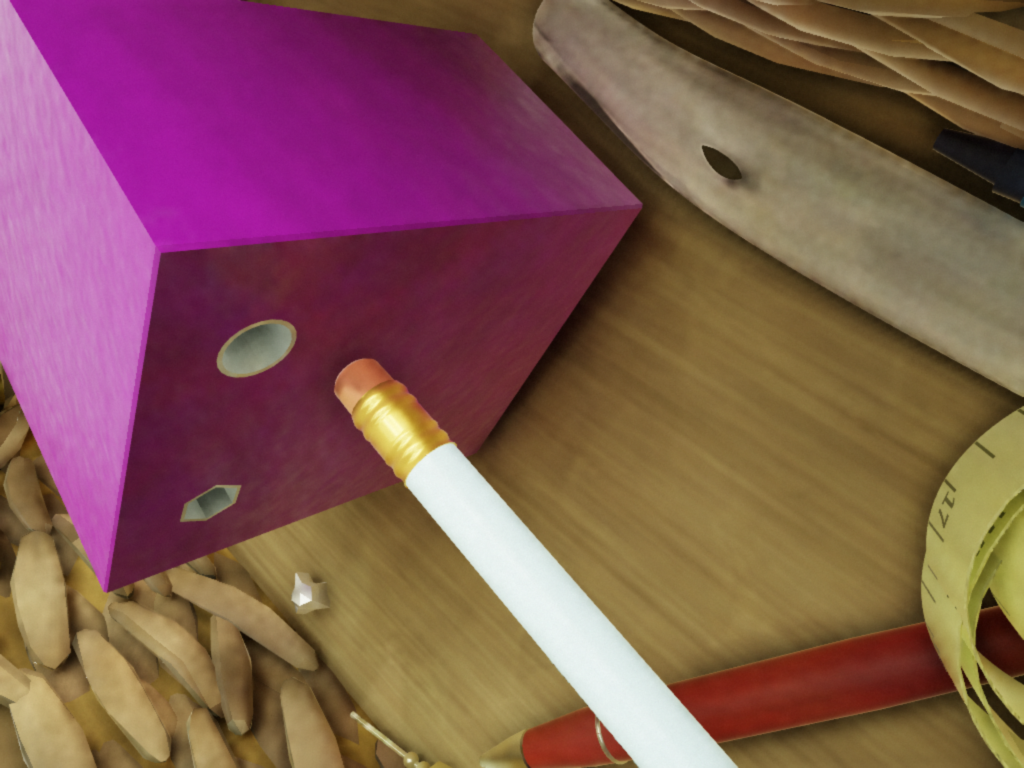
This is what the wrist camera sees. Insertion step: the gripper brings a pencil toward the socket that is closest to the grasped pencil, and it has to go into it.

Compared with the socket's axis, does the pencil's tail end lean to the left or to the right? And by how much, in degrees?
6° right

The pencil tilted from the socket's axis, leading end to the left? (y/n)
Yes

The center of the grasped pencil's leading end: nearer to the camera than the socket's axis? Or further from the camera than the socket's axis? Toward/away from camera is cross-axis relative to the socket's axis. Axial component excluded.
Further

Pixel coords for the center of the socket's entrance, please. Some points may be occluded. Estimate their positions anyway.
(257, 349)

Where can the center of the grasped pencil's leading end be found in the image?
(353, 373)

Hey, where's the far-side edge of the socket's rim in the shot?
(269, 365)

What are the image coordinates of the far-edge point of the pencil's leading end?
(358, 384)

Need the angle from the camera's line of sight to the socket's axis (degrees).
56

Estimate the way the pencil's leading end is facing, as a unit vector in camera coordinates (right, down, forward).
[-0.65, -0.68, 0.33]

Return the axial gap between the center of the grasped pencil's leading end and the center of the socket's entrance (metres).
0.0062

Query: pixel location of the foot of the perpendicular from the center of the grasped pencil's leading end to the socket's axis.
(281, 387)

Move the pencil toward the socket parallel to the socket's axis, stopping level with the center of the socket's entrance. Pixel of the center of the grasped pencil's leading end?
(329, 338)

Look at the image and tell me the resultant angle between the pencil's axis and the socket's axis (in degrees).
6
